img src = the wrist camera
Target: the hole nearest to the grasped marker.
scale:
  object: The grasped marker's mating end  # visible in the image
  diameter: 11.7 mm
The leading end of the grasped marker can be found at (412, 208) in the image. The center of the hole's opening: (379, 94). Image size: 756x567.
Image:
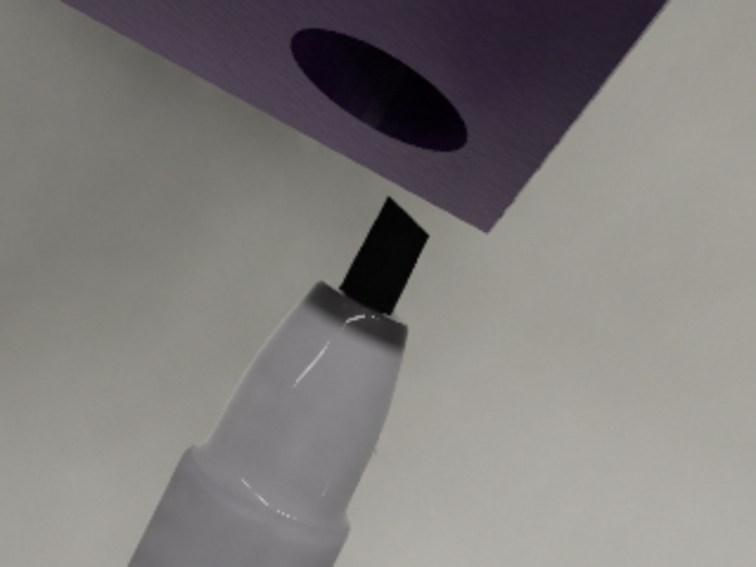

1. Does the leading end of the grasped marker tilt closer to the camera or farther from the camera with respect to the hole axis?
closer
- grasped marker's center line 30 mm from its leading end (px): (255, 517)
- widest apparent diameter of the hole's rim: 204 px
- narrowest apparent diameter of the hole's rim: 72 px
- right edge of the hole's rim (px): (465, 144)
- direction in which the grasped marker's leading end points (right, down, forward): [0.46, -0.86, -0.21]
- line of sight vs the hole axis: 70°
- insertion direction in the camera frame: [0.46, -0.89, 0.06]
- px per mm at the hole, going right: 12.3
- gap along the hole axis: 7.2 mm
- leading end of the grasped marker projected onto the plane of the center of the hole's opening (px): (452, 132)
